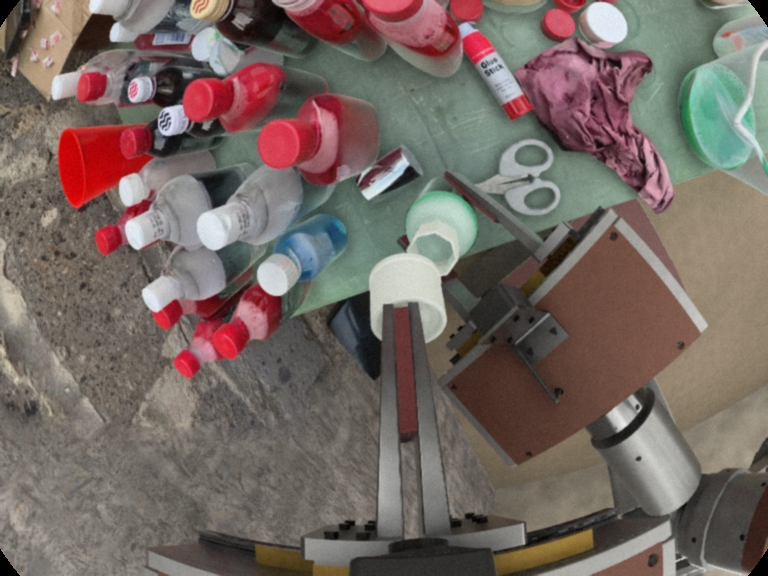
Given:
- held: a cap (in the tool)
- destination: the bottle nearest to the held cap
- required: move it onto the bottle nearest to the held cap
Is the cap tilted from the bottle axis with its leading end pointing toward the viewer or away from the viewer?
Toward

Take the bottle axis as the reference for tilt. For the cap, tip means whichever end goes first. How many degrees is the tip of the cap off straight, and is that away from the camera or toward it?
10°, toward the camera

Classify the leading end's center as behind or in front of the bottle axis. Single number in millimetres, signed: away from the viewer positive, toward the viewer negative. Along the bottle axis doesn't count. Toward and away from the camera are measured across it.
+5.8

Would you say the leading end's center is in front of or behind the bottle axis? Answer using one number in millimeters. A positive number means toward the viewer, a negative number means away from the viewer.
-5.8

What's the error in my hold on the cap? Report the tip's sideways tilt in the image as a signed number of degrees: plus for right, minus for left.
-19°

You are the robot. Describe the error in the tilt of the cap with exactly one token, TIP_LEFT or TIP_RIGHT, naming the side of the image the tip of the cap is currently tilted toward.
TIP_LEFT
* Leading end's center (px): [404, 279]
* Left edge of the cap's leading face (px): [369, 273]
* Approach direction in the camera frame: [0.26, -0.47, 0.84]
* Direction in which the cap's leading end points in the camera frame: [-0.02, -0.69, 0.73]
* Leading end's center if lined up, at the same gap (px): [425, 275]
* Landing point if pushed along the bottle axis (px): [413, 259]
